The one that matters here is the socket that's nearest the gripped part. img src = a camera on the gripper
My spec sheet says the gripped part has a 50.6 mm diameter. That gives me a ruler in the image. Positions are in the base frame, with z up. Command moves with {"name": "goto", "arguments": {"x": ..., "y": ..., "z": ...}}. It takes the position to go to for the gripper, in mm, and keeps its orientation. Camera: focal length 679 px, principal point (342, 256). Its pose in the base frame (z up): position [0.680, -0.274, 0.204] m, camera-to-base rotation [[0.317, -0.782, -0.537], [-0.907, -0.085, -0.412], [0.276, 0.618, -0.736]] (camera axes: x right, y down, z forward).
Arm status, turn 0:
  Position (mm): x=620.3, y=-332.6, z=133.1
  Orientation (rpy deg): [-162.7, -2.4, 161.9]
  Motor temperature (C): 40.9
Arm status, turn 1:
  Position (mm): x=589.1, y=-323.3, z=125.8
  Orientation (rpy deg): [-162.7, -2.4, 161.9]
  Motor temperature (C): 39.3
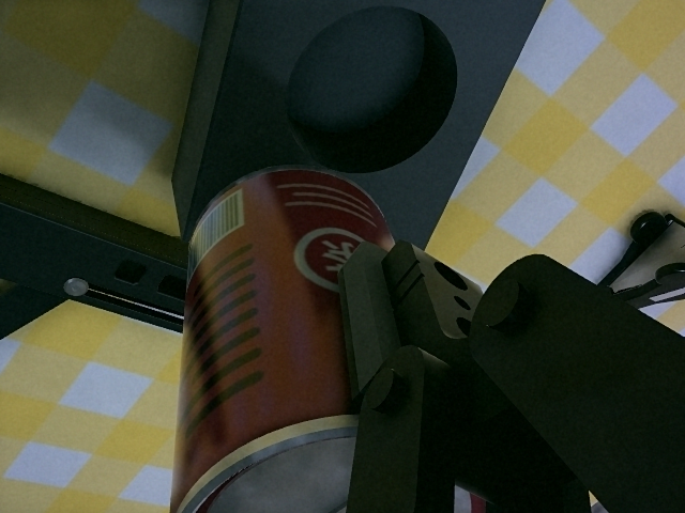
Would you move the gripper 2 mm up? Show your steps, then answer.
Now at x=589.1, y=-323.3, z=125.8
Move by x=0.0, y=0.0, z=2.0
x: 589.1 + 0.0 = 589.1
y: -323.3 + 0.0 = -323.3
z: 125.8 + 2.0 = 127.8
Final answer: {"name": "goto", "arguments": {"x": 589.1, "y": -323.3, "z": 127.8}}

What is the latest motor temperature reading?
39.3 C
